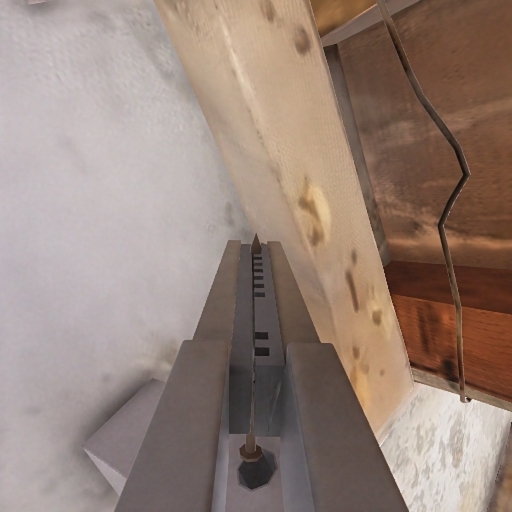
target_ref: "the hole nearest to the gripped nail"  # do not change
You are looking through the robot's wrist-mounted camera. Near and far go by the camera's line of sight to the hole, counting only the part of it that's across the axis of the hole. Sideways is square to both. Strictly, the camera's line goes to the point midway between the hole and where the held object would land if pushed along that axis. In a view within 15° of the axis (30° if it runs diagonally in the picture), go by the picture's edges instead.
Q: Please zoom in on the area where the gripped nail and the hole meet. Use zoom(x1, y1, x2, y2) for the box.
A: zoom(140, 352, 300, 512)
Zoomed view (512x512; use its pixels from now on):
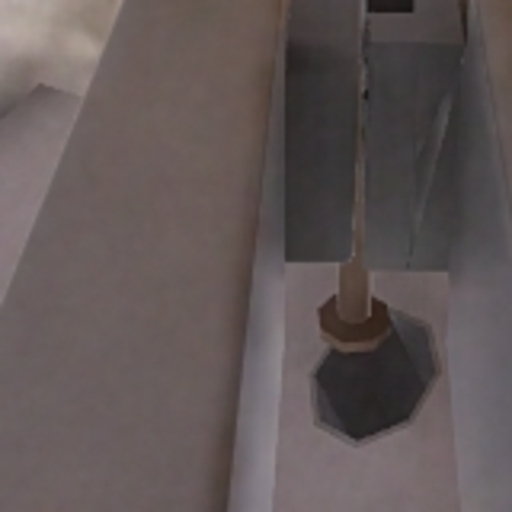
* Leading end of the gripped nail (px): (353, 325)
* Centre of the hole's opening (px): (373, 373)
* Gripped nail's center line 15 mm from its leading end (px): (357, 167)
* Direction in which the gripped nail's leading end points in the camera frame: [-0.03, 0.99, 0.17]
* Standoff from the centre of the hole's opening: 6 mm
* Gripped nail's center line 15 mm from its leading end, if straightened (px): (289, 202)
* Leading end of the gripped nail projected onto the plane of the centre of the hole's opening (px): (378, 372)
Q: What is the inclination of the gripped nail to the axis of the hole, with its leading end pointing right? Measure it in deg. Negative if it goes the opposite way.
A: -25
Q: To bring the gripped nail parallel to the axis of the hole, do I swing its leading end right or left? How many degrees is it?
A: 25 deg right
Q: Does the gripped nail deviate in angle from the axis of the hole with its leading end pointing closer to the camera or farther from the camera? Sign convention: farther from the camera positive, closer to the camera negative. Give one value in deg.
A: -2
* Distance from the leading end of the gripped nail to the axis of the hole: 0 mm
